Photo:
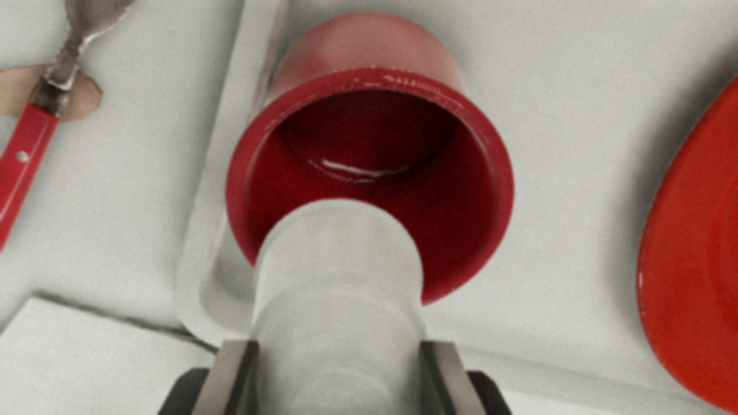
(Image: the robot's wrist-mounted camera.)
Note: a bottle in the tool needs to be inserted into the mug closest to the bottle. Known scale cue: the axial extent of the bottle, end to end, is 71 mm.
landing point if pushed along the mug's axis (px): [338, 206]
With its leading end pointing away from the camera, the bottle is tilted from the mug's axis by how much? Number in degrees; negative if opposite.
17
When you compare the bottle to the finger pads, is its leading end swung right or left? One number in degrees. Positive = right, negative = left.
0
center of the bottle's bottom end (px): [338, 278]
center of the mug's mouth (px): [369, 207]
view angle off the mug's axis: 33°
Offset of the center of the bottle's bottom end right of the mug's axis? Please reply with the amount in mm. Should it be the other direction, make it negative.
-10
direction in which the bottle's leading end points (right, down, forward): [-0.04, -0.27, 0.96]
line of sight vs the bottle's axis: 21°
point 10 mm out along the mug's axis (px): [370, 224]
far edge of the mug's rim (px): [371, 306]
